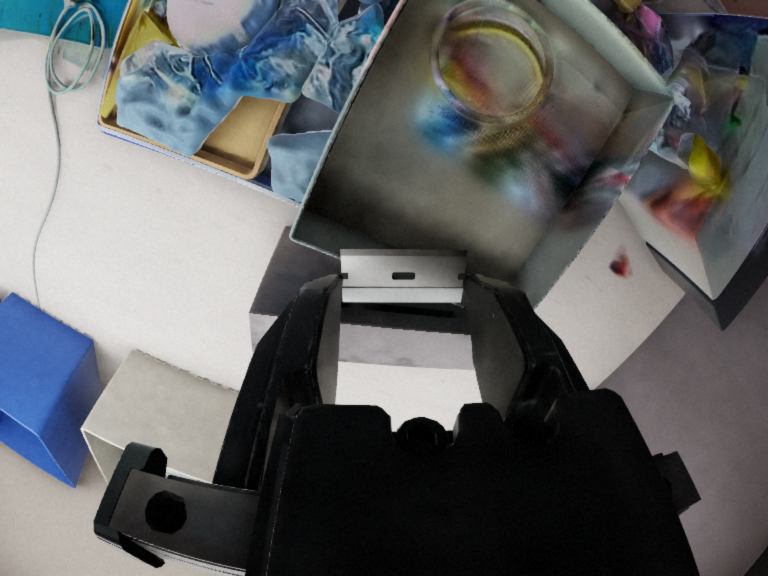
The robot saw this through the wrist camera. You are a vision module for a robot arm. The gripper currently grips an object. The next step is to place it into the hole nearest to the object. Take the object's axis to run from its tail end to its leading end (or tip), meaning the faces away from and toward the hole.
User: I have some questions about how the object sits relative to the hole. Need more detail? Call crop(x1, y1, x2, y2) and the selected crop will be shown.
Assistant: crop(260, 190, 500, 430)
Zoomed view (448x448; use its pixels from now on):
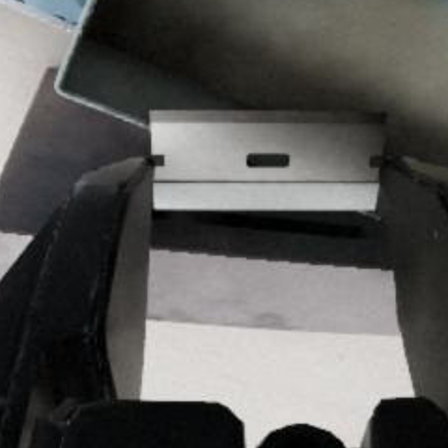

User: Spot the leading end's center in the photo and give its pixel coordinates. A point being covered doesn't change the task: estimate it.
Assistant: [265, 209]

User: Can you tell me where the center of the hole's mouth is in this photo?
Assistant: [260, 223]

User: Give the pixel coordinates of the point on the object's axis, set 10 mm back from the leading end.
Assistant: [268, 161]

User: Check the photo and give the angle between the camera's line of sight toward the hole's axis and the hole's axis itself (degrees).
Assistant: 54

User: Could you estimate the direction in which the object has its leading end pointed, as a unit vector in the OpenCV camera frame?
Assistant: [-0.01, 0.84, 0.55]

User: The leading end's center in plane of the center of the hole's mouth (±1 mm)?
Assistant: No

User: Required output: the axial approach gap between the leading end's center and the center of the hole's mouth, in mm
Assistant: 7

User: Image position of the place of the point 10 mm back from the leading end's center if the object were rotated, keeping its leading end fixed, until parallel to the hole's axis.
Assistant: [277, 162]

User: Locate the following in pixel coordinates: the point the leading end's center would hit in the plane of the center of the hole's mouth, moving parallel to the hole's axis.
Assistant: [257, 240]

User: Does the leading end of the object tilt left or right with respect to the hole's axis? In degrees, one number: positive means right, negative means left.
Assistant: +10

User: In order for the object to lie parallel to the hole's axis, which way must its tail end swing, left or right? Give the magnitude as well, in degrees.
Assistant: 10° right

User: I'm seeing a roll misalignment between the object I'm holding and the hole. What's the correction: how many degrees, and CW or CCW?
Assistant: 3° CCW

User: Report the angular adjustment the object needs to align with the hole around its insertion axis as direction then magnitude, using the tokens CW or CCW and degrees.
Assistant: CCW 3

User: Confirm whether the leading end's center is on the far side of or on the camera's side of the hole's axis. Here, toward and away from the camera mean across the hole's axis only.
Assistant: Camera's side
